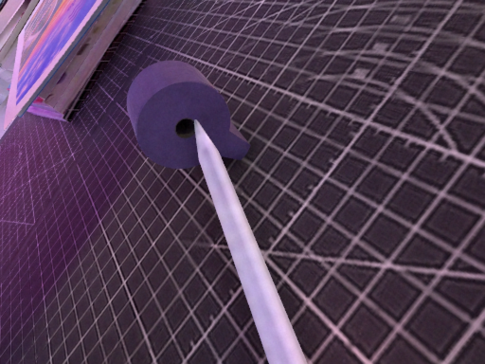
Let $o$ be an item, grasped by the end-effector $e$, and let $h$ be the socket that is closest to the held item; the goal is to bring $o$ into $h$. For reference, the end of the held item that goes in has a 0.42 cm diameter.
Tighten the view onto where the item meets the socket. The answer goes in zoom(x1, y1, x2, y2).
zoom(130, 80, 230, 180)
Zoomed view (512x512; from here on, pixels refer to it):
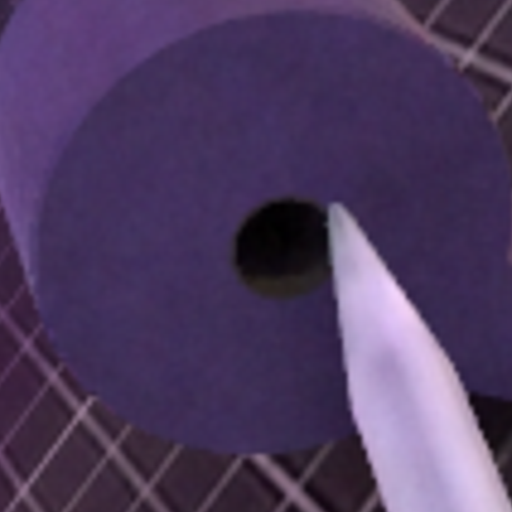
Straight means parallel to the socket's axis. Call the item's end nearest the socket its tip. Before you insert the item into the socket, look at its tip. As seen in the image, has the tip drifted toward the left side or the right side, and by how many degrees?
The right side, 4 degrees
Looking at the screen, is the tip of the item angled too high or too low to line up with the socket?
Too high
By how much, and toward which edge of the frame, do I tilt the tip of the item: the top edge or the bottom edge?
8° toward the bottom edge
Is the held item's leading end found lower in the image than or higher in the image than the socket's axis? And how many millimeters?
2.6 mm higher
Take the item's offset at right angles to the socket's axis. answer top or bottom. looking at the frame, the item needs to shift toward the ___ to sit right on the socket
bottom
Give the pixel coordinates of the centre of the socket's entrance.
(286, 248)
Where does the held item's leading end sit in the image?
(334, 208)
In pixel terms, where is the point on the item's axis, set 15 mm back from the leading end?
(390, 353)
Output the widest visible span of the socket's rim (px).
105
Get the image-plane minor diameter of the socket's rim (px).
92
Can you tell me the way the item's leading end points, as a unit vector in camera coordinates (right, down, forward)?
[-0.31, -0.68, 0.67]
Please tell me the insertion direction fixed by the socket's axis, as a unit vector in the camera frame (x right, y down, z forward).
[-0.38, -0.55, 0.74]
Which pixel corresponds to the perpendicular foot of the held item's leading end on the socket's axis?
(289, 254)
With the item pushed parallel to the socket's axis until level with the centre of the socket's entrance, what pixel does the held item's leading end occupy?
(331, 202)
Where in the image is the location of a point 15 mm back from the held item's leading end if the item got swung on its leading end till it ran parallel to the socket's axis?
(408, 319)
